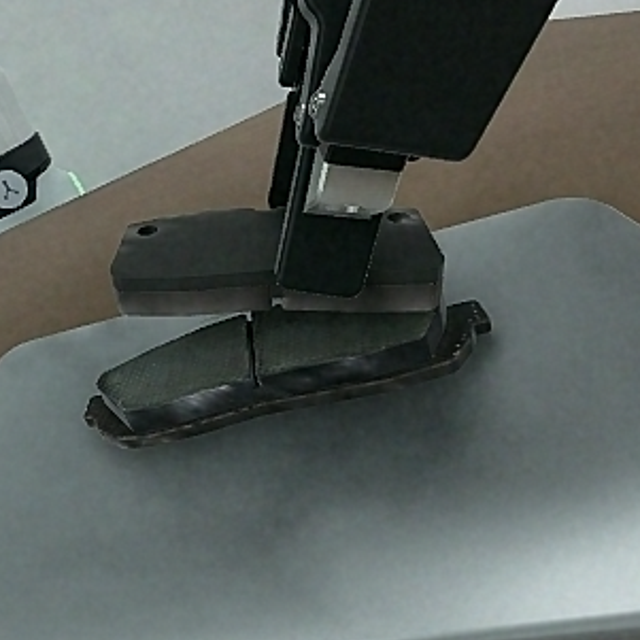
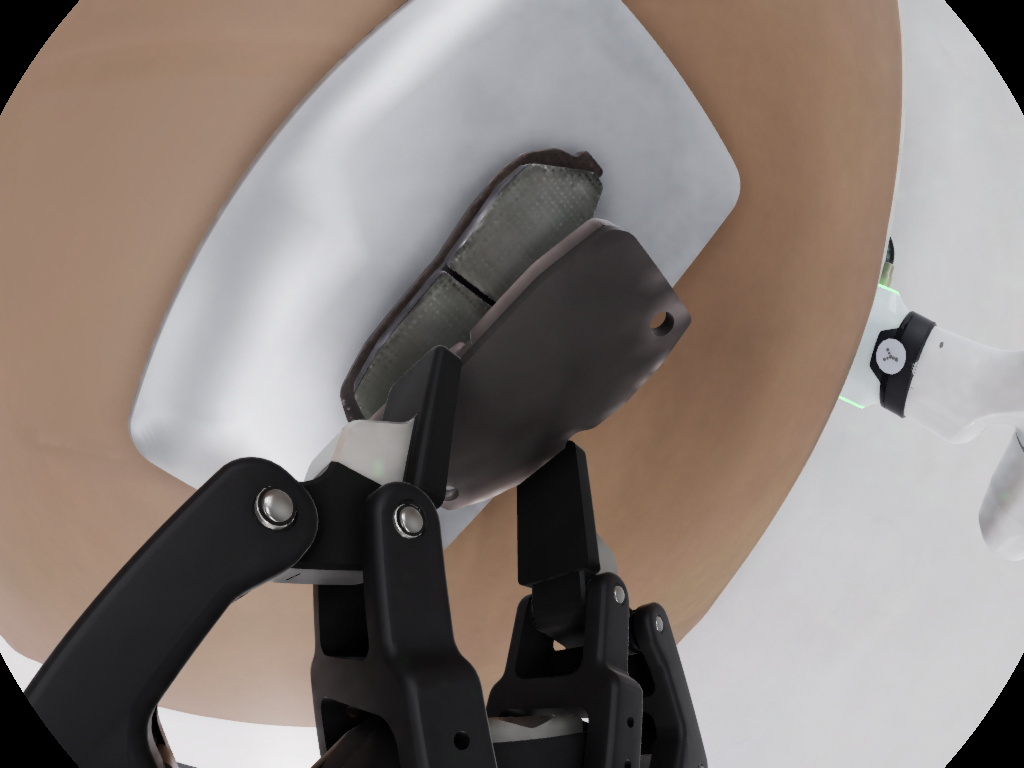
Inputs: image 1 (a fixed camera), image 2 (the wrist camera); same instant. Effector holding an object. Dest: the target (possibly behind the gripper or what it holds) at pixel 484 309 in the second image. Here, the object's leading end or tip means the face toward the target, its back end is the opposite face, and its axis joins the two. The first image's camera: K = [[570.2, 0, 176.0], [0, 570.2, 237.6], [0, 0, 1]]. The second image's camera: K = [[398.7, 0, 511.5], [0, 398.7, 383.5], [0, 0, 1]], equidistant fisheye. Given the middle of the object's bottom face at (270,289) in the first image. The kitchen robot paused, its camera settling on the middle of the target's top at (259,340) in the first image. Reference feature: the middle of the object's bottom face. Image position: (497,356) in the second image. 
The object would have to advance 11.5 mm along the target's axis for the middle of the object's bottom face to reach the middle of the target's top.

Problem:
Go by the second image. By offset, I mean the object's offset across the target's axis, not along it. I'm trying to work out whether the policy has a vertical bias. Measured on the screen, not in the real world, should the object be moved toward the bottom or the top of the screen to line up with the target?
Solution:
Top
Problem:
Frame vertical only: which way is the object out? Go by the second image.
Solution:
Toward the bottom
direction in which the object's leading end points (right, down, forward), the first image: [0.13, 0.88, 0.45]
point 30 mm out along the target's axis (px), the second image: (524,344)
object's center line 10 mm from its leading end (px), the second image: (502,376)
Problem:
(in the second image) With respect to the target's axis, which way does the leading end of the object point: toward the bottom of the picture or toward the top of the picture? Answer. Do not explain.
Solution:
up
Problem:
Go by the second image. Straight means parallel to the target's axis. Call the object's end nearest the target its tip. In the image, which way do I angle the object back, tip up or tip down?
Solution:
Tip down
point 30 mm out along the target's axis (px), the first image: (225,251)
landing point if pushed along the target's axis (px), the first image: (281,321)
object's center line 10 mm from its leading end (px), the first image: (268,258)
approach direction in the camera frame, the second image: [-0.34, -0.41, 0.84]
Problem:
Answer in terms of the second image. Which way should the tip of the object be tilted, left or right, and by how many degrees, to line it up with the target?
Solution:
Left, 11 degrees
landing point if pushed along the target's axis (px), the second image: (485,342)
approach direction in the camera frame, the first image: [0.35, 0.86, 0.36]
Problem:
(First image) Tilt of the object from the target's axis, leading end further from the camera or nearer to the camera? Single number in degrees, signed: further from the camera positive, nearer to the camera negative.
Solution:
5
